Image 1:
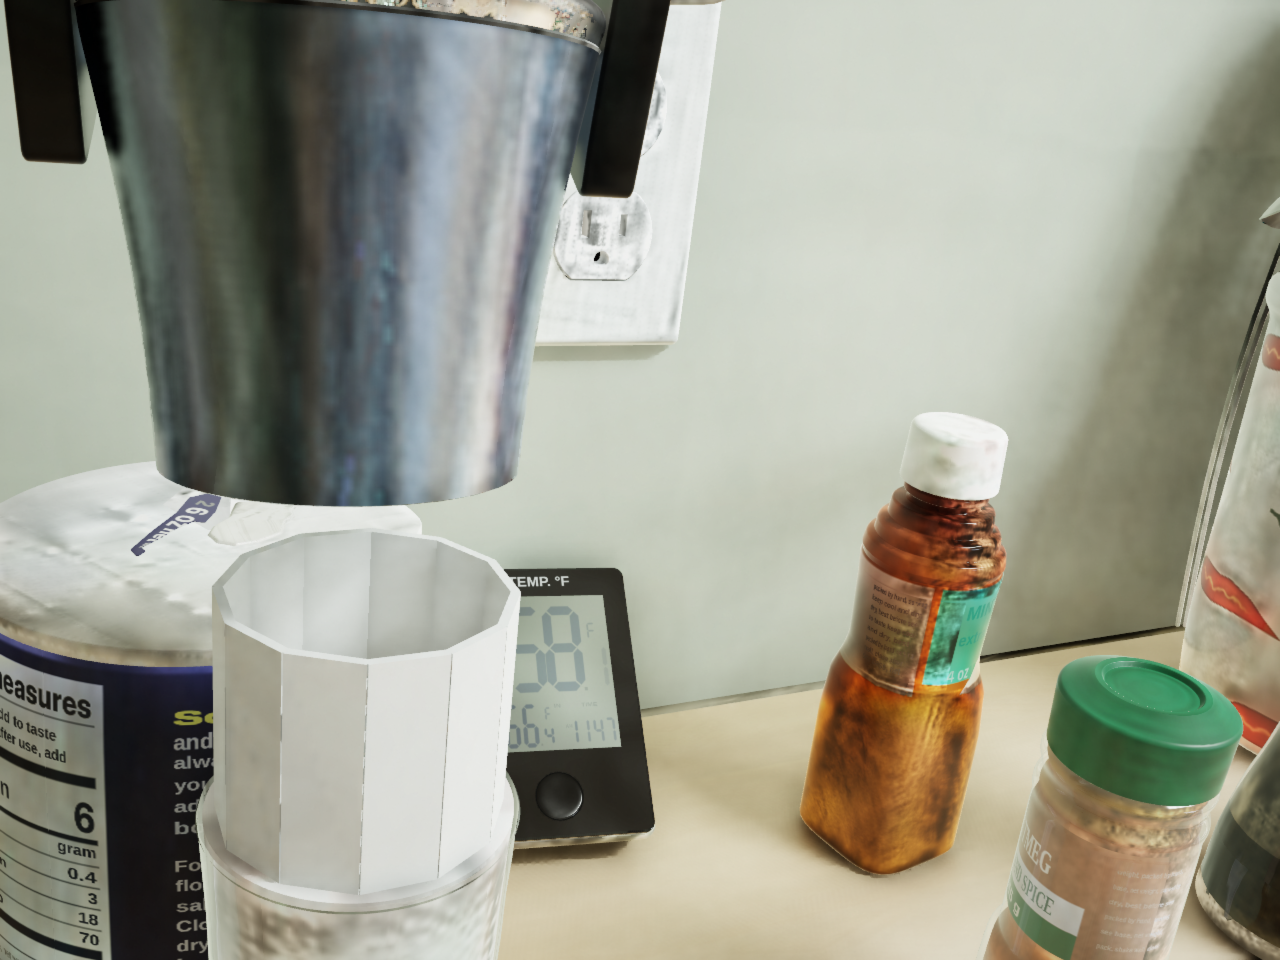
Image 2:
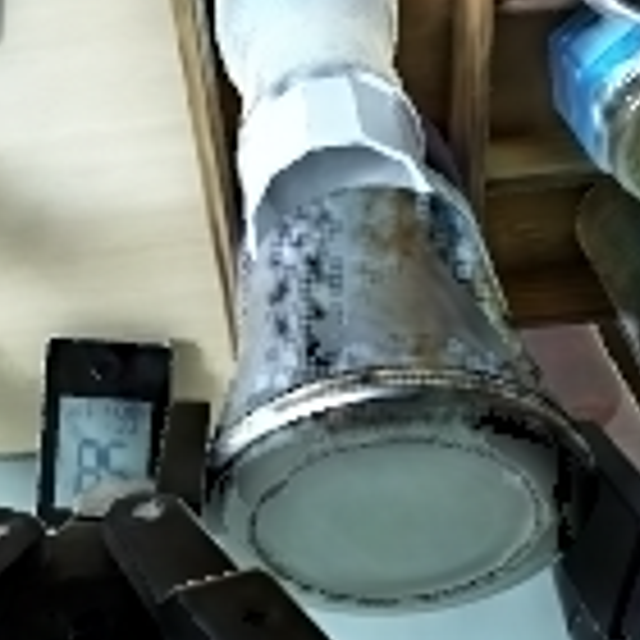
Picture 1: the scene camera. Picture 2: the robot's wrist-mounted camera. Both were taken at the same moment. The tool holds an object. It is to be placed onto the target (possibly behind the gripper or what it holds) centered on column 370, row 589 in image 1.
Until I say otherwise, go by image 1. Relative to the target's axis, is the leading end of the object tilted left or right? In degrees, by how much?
Right, 1°
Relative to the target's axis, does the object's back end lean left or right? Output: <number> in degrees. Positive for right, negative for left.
-1
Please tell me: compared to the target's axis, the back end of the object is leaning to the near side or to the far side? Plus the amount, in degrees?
Far side, 9°
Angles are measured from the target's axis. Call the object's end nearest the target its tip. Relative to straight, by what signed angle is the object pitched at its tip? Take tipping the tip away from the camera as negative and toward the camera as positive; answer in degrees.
+9°
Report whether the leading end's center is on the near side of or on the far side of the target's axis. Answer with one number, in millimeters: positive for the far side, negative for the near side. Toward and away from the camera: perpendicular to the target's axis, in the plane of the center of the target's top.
2
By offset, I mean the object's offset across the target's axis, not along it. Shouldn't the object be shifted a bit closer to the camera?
Yes
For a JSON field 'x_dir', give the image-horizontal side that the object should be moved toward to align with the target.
right
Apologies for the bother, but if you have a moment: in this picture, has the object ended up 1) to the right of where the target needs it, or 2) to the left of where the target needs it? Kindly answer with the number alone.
2
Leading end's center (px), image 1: (342, 464)
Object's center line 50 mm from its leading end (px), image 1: (347, 79)
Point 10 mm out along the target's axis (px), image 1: (372, 523)
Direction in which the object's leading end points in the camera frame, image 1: [-0.06, 0.97, 0.22]
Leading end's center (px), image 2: (363, 281)
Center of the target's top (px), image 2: (339, 227)
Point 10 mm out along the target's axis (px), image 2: (343, 250)
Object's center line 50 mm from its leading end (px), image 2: (385, 472)
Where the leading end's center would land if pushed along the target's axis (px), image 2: (355, 239)
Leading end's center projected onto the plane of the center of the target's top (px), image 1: (339, 581)
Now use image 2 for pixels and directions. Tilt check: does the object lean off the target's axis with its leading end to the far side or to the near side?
Near side
